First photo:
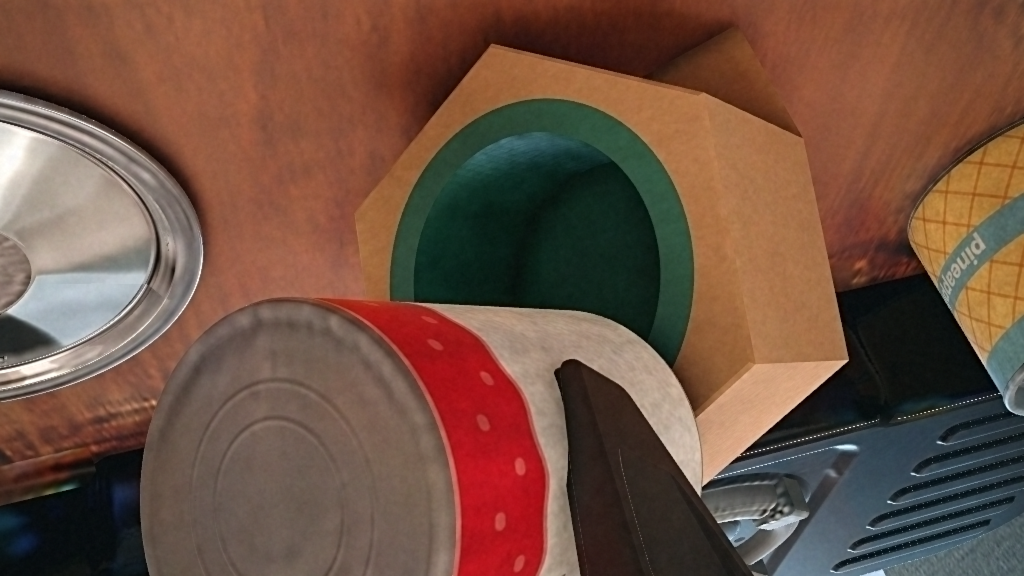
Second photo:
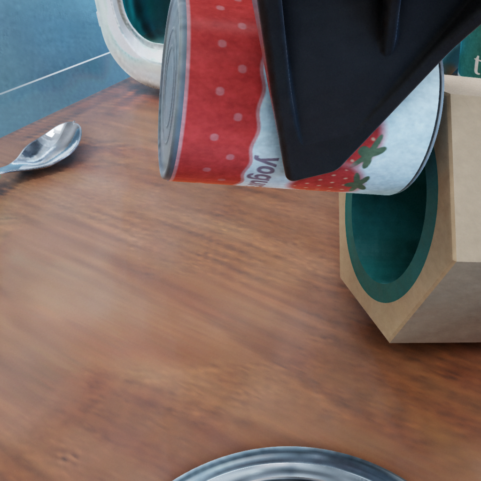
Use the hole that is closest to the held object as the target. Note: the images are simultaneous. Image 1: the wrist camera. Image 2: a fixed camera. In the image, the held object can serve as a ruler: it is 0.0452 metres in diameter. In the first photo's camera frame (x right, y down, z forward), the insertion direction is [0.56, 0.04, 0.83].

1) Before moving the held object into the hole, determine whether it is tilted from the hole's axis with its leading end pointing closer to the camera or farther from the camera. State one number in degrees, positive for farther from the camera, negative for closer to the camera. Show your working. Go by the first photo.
Leading end at (568, 458)
50 mm back along its center line: (346, 498)
If it were straight, that would be at (341, 496)
The difference has a component of 5.1 px closer to the camera
At about 6.47 px/mm, that's 5.1 / 6.47 = 0.8 mm
Its back end leans asin(0.8 / 50) = 1° that way, so its leading end points farther from the camera
Final answer: 1
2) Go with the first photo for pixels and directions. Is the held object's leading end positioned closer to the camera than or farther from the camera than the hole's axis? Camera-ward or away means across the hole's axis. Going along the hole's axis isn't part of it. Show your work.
The first photo: leading end at (568, 458), hole at (527, 278)
The second photo: leading end at (399, 110), hole at (384, 202)
Let g be the gap along the axis, d the offset away from the first photo's camera, and s the offset downward in the first photo
s ≈ 28.6 mm
In the first photo it looks -8.7 mm out along the axis: 0.55 g + 0.82 d - 0.12 s = -8.7
In the second photo it looks -2.3 mm out along the axis: 0.9 g - 0.24 d - 0.37 s = -2.3
Solving: g = 6.4 mm, d = -10.7 mm
Final answer: Closer
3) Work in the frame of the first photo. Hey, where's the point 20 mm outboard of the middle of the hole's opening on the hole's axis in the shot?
(454, 272)
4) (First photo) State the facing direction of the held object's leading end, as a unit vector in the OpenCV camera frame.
[0.55, 0.04, 0.83]
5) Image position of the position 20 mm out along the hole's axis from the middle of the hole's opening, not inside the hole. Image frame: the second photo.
(320, 198)
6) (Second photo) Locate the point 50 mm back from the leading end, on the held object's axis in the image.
(213, 91)
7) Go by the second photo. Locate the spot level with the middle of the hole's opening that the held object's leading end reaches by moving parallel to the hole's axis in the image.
(421, 111)
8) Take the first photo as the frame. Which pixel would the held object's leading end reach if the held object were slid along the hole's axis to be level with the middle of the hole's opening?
(589, 454)
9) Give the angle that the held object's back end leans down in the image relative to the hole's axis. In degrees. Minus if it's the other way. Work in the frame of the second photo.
-1
